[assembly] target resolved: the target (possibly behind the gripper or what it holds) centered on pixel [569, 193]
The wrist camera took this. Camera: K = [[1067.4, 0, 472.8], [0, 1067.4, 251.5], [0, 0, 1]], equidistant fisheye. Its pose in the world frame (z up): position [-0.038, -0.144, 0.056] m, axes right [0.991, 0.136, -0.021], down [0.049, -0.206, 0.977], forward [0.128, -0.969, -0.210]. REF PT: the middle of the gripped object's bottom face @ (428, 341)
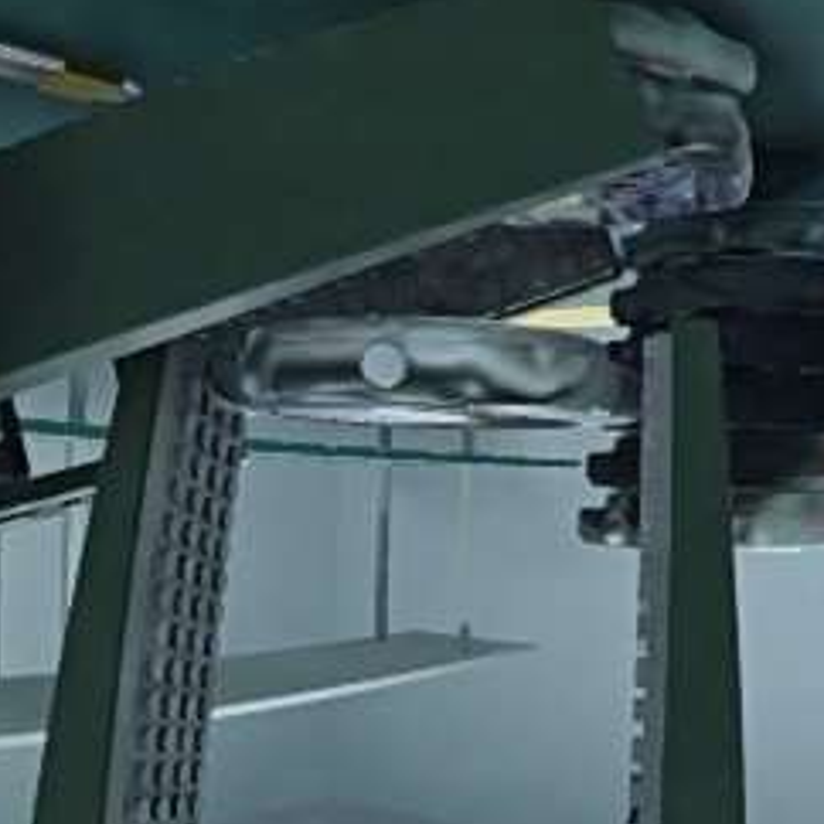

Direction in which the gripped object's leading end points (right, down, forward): [0.03, -0.98, 0.21]
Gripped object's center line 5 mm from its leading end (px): (426, 382)
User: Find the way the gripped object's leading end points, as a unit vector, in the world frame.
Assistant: [0.01, 0.00, -1.00]
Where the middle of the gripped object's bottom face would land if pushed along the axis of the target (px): (433, 176)
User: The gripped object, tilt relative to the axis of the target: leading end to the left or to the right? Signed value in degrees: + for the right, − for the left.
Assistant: 1
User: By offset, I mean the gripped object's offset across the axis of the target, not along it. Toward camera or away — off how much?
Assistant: 6.6 mm toward the camera.
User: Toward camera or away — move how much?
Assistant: 6.6 mm away from the camera.
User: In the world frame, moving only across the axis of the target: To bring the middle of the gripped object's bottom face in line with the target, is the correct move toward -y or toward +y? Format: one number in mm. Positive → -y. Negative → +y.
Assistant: 3.8
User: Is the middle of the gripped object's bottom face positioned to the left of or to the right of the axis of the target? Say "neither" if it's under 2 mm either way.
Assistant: Left
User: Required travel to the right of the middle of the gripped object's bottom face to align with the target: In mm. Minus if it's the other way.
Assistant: 17.2
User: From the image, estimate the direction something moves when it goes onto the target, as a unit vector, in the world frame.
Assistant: [0.00, 0.00, -1.00]
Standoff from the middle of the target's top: 20.4 mm
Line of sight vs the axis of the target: 75°
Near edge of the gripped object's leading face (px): (414, 312)
